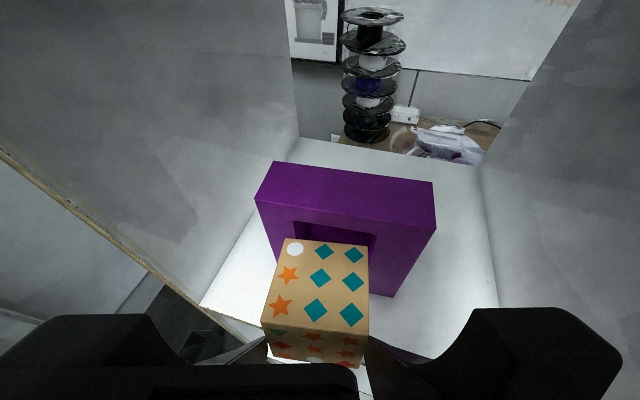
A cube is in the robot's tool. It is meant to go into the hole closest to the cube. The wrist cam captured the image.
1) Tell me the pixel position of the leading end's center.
(325, 264)
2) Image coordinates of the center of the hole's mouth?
(333, 248)
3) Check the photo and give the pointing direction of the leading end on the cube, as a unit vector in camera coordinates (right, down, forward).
[0.13, -0.65, 0.75]
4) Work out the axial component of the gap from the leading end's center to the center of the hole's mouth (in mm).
15.3
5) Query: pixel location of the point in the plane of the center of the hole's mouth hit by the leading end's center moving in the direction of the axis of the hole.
(329, 247)
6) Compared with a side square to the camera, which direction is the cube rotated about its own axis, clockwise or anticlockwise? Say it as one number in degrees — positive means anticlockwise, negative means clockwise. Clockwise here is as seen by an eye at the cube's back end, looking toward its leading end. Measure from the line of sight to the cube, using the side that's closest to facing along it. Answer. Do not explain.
+3.6
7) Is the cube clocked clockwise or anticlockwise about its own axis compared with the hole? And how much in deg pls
0.4 deg anticlockwise
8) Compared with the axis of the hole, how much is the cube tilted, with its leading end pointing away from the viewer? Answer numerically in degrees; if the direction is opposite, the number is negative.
+9.5
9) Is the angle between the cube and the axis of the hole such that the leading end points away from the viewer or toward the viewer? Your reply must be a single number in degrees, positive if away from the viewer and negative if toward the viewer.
+9.5
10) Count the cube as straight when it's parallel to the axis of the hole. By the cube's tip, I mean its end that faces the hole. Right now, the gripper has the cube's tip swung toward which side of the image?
Left
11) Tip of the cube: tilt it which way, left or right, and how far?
4.4° to the right
